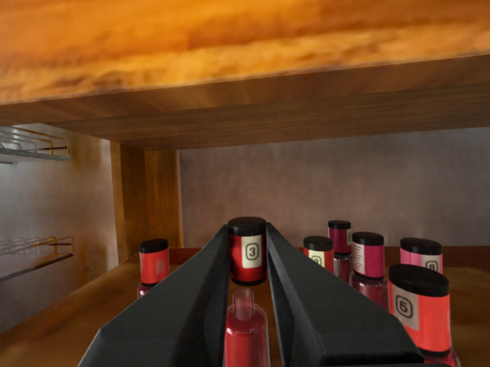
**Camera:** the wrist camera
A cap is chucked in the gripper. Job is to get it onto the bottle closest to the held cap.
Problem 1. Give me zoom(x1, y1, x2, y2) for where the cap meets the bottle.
zoom(160, 180, 320, 340)
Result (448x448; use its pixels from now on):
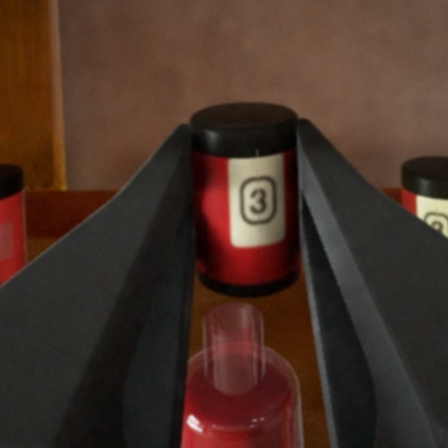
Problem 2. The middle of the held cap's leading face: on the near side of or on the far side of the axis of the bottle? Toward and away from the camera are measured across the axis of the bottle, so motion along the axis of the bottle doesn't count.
Near side
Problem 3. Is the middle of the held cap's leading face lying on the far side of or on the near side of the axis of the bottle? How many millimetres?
7 mm to the near side
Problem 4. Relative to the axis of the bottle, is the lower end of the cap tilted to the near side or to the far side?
Far side
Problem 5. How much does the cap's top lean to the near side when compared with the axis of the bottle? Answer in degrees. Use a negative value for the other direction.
+2.8
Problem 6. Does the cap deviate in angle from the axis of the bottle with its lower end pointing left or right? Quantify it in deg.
0.4° left
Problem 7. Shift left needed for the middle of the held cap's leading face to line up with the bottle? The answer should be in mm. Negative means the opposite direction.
+4
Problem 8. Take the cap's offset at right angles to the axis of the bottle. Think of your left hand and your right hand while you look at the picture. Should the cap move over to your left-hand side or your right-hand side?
It should move over to the left-hand side.
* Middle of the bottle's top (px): (232, 318)
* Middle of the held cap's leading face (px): (248, 267)
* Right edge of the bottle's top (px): (262, 317)
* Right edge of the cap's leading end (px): (301, 264)
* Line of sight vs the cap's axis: 61.3°
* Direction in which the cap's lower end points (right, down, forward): [0.03, 1.00, 0.06]
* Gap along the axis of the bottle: 14 mm
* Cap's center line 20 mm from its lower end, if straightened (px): (244, 169)
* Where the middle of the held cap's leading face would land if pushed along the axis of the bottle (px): (251, 337)
